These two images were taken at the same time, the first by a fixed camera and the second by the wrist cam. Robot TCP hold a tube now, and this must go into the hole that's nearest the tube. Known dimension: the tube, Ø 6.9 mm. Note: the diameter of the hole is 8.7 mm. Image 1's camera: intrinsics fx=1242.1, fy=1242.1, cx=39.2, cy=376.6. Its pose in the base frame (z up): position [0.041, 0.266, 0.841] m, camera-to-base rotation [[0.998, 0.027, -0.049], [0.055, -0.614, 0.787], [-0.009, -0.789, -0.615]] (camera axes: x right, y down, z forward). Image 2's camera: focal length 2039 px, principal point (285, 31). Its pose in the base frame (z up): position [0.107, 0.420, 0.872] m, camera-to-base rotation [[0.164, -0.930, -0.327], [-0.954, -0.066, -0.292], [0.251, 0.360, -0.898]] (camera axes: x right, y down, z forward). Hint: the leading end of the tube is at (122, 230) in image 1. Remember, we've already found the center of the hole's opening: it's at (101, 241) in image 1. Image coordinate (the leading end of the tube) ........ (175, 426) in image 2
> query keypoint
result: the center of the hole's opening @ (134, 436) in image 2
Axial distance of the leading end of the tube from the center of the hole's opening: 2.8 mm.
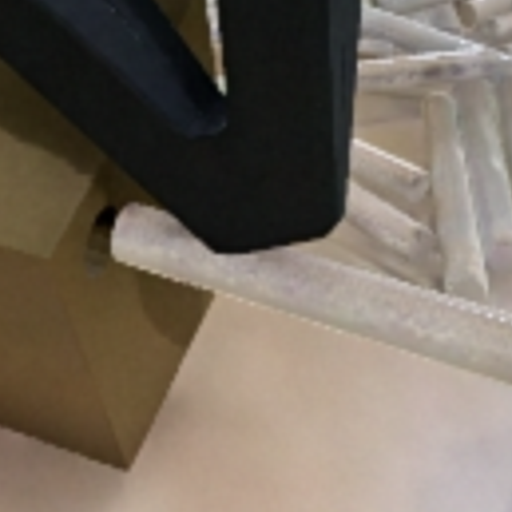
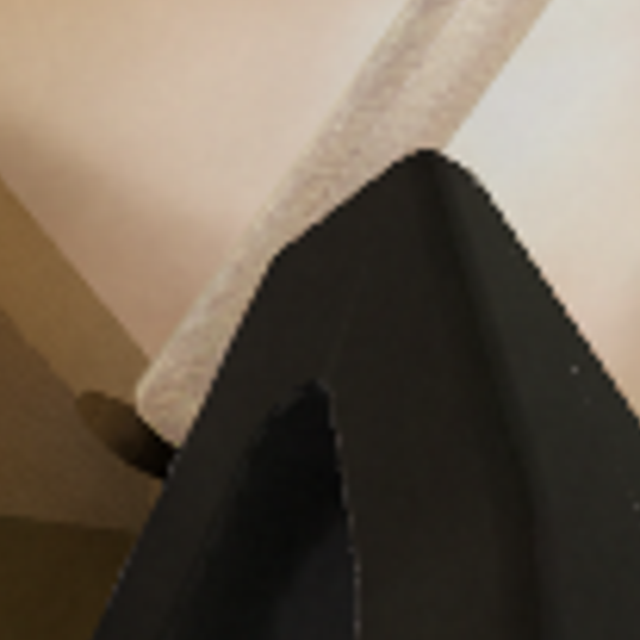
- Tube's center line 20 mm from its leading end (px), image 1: (287, 281)
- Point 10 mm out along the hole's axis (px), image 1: (180, 263)
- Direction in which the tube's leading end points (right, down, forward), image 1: [-0.87, -0.32, 0.38]
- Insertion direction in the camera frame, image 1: [-0.87, -0.30, 0.39]
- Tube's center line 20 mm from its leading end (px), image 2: (364, 162)
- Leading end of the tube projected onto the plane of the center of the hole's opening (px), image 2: (149, 463)
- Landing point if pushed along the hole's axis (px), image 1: (100, 224)
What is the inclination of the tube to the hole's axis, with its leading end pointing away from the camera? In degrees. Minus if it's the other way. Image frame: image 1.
-0.7
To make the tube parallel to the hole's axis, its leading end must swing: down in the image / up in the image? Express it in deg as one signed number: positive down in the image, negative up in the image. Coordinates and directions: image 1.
1.3
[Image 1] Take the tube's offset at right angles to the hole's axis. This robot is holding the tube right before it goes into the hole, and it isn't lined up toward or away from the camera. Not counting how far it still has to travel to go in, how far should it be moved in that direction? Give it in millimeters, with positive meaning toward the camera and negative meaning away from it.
-1.9 mm
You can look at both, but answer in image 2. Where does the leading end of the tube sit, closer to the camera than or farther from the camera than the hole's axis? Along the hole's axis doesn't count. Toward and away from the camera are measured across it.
Closer
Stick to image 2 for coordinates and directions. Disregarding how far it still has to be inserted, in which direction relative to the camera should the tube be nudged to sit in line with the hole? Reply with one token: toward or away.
away
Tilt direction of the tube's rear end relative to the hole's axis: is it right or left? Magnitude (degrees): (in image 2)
0.6° left
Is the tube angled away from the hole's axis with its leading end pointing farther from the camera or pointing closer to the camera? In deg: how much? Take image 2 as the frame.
1.4° closer
